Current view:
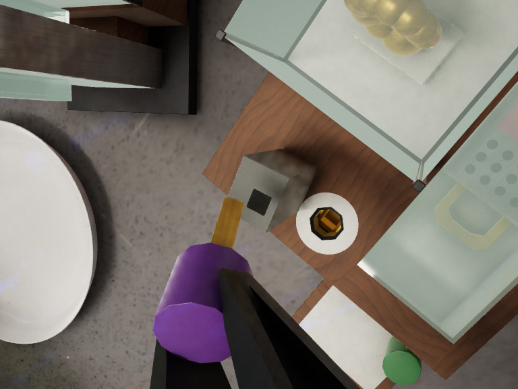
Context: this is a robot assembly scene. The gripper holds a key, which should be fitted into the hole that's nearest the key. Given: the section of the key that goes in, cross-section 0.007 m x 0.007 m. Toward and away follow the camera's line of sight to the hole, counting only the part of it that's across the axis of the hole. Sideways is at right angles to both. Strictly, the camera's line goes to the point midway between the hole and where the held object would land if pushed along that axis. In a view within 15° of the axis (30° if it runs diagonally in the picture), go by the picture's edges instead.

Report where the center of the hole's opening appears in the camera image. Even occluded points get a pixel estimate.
[258, 202]

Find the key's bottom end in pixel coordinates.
[233, 203]

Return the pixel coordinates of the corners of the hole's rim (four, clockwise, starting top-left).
[253, 188], [272, 197], [264, 216], [246, 206]

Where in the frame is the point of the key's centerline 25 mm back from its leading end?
[220, 249]

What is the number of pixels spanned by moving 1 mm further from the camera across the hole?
2.4

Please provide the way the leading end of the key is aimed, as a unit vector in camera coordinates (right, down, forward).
[0.11, -0.55, 0.83]

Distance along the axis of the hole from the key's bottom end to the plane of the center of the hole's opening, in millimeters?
18.6 mm

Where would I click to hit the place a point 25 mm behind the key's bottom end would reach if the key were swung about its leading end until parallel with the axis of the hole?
[200, 216]

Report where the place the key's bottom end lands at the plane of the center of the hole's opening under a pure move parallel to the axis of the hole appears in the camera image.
[252, 195]

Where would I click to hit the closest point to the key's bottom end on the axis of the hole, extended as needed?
[240, 210]

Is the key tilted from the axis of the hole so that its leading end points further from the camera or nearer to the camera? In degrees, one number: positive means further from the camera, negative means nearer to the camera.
1

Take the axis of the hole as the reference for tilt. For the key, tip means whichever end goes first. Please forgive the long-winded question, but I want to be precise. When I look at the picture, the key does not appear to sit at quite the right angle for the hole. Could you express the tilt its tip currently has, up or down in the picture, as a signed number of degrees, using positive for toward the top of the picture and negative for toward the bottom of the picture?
+28°

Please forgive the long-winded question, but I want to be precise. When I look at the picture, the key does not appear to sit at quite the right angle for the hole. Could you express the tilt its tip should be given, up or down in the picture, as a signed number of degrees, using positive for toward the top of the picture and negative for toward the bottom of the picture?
-28°

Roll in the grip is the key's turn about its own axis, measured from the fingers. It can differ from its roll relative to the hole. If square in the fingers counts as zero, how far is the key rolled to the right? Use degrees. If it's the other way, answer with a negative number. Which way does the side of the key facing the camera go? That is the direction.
-30

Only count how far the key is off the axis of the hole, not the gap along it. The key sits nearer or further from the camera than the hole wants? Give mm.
Further, 1.3 mm.

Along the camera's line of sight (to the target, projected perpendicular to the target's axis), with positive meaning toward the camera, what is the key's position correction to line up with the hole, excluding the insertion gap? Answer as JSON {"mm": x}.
{"mm": 1.3}
